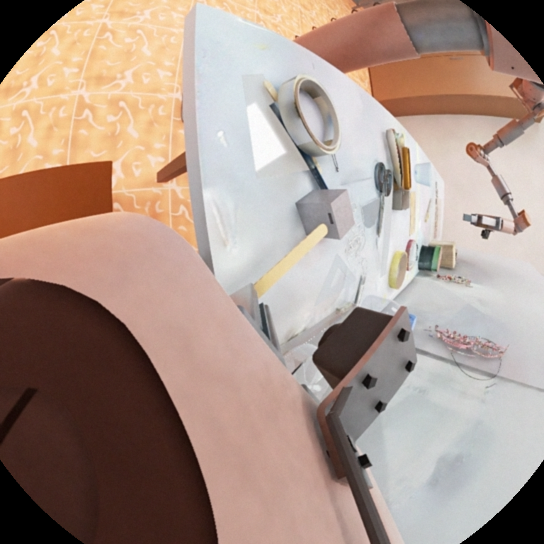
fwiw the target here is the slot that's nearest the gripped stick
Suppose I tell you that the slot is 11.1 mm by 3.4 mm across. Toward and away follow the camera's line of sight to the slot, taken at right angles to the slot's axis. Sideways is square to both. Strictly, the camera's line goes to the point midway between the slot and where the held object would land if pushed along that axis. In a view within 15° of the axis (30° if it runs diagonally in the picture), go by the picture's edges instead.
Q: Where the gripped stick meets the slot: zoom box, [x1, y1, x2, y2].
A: [260, 170, 360, 270]
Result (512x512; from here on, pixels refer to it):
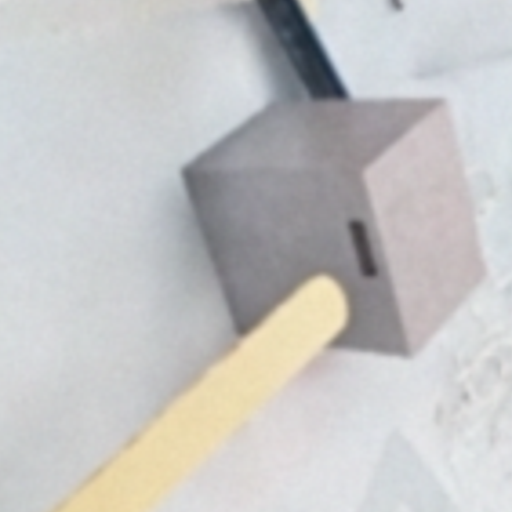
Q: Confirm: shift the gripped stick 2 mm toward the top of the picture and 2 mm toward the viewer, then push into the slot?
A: Not yet. Twist the gripped stick 13.6 degrees clockwise, as seen from its rear end. Then make that move, and guide it straight in.
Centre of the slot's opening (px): (362, 248)
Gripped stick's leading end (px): (337, 293)
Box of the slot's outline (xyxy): [346, 219, 378, 277]
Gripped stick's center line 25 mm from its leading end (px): (249, 374)
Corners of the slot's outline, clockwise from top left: (346, 219), (363, 220), (378, 277), (362, 276)
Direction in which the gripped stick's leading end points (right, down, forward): [0.67, -0.61, 0.42]
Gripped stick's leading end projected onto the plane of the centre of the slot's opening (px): (365, 265)
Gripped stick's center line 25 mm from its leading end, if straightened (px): (252, 376)
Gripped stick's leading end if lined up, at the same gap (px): (334, 275)
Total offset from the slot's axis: 3 mm
